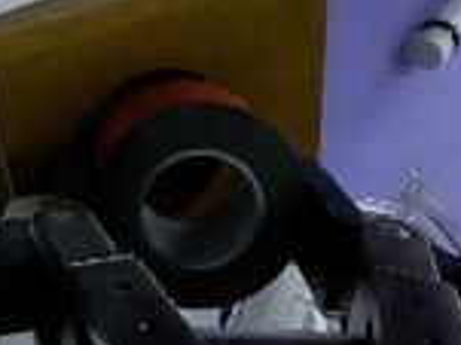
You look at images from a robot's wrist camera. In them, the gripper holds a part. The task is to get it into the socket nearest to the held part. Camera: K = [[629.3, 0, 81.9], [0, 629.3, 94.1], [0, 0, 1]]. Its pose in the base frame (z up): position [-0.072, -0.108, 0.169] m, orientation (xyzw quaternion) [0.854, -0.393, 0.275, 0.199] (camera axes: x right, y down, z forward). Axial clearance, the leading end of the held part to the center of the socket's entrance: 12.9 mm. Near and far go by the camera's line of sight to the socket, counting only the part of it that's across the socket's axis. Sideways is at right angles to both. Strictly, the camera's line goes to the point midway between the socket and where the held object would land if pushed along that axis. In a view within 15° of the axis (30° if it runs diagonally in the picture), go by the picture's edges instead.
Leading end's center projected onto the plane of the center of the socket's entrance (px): (161, 149)
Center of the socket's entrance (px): (151, 153)
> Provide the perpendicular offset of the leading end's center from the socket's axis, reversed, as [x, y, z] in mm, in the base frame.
[-2.6, 1.4, -1.2]
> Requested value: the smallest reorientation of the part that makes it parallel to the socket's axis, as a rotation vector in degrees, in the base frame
[23, 6, 10]
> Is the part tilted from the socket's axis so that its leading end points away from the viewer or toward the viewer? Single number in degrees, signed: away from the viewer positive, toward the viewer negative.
25
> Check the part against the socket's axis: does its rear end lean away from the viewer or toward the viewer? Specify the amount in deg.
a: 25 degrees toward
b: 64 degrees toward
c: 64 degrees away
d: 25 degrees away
a
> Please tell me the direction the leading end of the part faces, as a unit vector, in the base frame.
[0.46, -0.42, -0.78]
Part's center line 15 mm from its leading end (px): (192, 193)
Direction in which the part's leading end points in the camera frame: [0.00, -0.20, 0.98]
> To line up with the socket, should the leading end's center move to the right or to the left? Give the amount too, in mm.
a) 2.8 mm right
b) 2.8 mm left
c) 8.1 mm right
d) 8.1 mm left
b
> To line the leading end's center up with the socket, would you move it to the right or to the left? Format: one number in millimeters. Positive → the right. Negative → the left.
-2.8
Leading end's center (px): (182, 173)
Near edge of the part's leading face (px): (125, 100)
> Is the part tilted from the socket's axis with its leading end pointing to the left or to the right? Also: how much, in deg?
6 degrees right
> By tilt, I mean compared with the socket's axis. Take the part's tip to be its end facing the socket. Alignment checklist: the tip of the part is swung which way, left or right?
right
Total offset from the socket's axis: 3.2 mm
